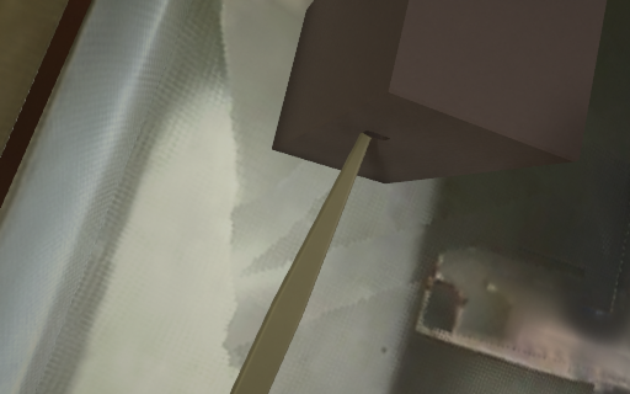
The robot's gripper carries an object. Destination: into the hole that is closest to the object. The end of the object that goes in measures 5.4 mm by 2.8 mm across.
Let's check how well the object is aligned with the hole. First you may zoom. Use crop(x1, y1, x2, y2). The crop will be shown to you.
crop(280, 90, 440, 250)
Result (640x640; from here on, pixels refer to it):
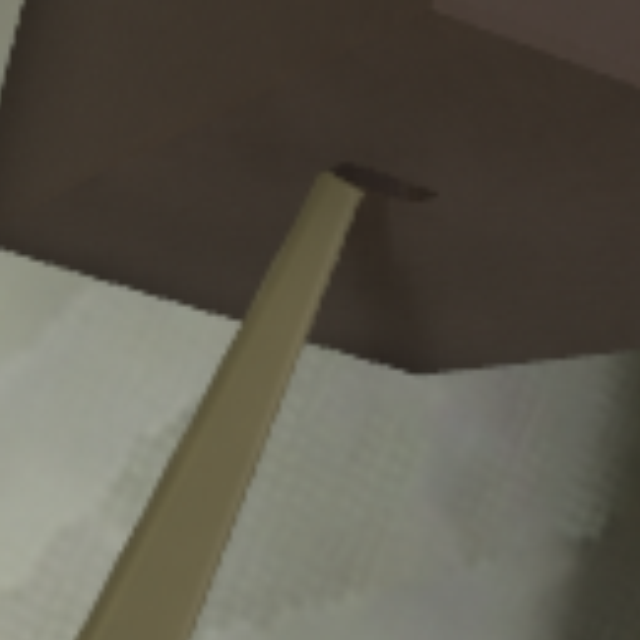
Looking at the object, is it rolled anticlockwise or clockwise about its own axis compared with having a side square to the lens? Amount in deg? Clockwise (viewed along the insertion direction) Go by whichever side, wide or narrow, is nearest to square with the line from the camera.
Clockwise, 15°
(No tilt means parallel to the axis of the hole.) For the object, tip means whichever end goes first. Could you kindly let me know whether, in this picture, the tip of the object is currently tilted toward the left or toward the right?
The tip is tilted toward the right.
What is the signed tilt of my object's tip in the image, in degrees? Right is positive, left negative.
11°
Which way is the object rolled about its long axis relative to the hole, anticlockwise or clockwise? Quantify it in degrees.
Anticlockwise, 5°
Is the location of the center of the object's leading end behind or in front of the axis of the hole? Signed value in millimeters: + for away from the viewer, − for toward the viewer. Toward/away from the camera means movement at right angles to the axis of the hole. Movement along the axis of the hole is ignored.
-2
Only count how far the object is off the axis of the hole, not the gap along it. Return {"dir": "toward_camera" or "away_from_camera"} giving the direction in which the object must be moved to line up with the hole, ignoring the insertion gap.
{"dir": "away_from_camera"}
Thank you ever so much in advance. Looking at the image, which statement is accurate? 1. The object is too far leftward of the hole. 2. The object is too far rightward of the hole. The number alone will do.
1
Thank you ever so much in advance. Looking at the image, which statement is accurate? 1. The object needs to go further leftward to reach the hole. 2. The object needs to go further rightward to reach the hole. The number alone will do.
2
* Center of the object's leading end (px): x=341, y=182
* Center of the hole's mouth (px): x=381, y=183
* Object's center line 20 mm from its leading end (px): x=195, y=504
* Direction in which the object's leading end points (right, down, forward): [0.41, -0.90, 0.11]
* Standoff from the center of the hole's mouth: 1 mm
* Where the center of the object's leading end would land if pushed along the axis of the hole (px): x=344, y=167
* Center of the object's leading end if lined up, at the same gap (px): x=377, y=198
